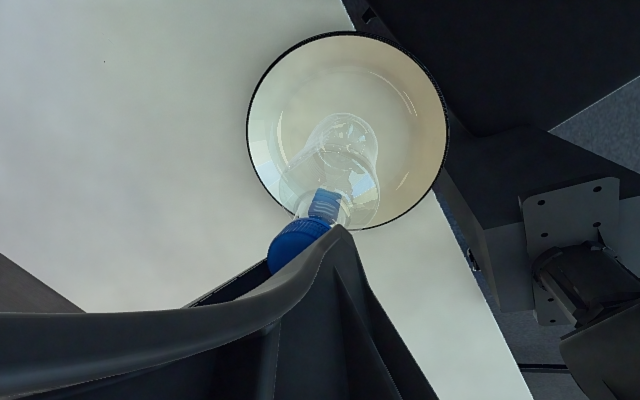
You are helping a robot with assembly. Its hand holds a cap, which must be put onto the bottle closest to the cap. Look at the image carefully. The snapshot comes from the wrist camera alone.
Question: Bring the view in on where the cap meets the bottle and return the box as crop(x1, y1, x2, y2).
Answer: crop(260, 190, 360, 290)
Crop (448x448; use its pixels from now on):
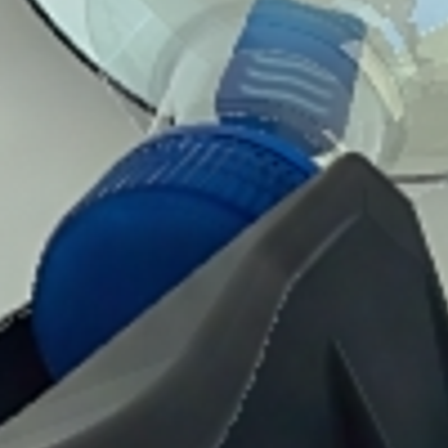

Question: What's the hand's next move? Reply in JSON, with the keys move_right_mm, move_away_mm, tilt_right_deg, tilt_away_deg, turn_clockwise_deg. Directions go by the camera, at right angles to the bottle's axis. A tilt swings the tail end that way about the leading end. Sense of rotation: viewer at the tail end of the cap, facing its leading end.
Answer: {"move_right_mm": 0.0, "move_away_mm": -3.0, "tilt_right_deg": 10, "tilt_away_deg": 11, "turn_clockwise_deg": 0}
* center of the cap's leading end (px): (229, 260)
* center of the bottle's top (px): (248, 198)
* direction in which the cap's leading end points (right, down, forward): [0.29, -0.30, 0.91]
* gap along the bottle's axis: 7.2 mm
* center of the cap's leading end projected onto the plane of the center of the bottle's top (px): (242, 217)
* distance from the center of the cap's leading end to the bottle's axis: 3.0 mm
